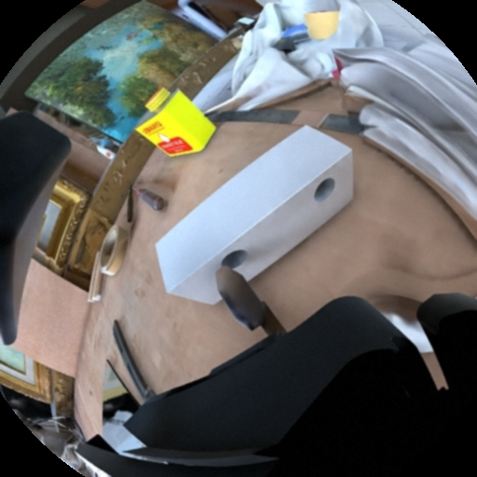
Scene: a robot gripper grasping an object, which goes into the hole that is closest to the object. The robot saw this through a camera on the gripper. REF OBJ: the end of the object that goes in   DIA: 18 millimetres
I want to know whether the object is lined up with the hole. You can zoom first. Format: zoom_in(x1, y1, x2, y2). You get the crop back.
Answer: zoom_in(150, 220, 290, 360)
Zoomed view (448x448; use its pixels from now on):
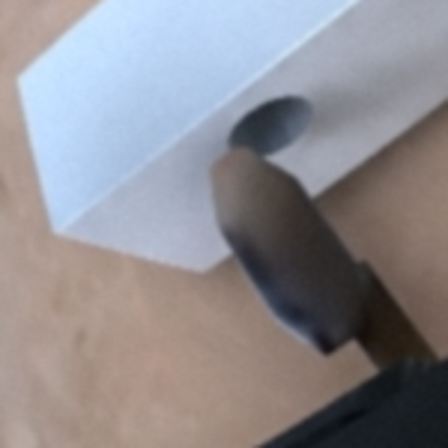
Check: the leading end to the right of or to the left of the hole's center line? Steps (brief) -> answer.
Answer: Leading end at (228, 161), hole at (271, 128)
Gap along the axis ≈ 3.4 mm
Pushed straight in, it lands at (222, 148)
Its miss has a component of 52.8 px to the left
Scale that way ≈ 5.05 px/mm
Offset = 52.8 / 5.05 = 10.5 mm
=> left
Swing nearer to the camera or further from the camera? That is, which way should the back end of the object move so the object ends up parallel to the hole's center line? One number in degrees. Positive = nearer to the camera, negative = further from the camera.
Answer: 11
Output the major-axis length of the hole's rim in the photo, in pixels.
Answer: 95 px
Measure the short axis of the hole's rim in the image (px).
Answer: 49 px
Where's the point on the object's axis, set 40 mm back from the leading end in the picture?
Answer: (349, 333)
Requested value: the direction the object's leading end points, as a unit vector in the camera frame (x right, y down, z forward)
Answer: [-0.56, -0.72, 0.42]
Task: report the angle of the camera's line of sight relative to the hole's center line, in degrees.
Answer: 58°
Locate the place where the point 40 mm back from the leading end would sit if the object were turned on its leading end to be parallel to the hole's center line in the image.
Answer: (321, 344)
